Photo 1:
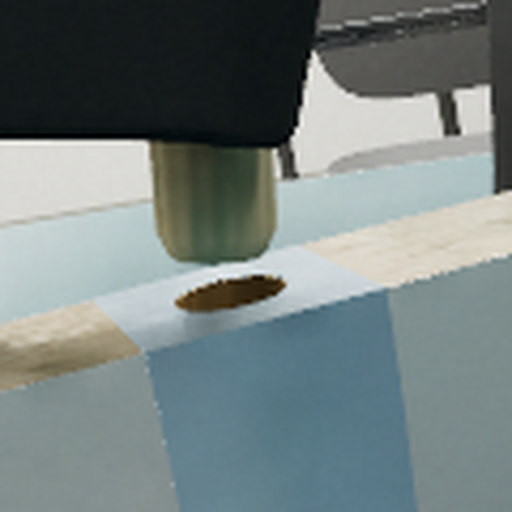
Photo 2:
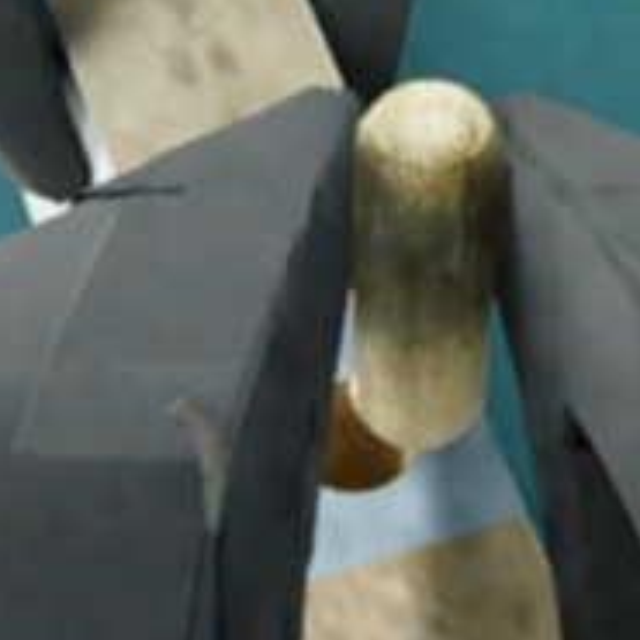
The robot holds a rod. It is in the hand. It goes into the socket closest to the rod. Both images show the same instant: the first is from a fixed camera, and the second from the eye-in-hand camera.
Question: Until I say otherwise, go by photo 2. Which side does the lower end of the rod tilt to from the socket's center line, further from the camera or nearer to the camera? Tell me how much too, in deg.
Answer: 8° nearer

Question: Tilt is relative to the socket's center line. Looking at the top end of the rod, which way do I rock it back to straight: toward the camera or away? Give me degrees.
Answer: Toward the camera, 8°

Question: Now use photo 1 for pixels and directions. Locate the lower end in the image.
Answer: (217, 253)

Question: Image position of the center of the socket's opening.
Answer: (230, 293)

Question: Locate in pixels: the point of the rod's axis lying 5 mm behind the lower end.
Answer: (213, 177)

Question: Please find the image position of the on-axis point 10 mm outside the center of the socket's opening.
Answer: (203, 152)

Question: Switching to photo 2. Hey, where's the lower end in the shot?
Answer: (417, 407)

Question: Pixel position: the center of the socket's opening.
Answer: (352, 436)

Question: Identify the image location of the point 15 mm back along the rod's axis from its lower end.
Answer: (425, 243)

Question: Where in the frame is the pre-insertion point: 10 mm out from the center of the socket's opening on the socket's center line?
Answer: (354, 352)

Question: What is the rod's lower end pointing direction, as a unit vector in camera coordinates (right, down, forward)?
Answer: [0.01, 0.62, 0.78]

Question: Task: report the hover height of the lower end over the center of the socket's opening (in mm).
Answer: 4

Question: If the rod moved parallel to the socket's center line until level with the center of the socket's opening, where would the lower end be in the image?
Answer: (415, 438)

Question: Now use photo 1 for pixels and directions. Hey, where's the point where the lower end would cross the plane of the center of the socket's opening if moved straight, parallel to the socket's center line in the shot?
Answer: (227, 309)

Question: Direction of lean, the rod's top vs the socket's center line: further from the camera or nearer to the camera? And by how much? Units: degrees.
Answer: 1° nearer
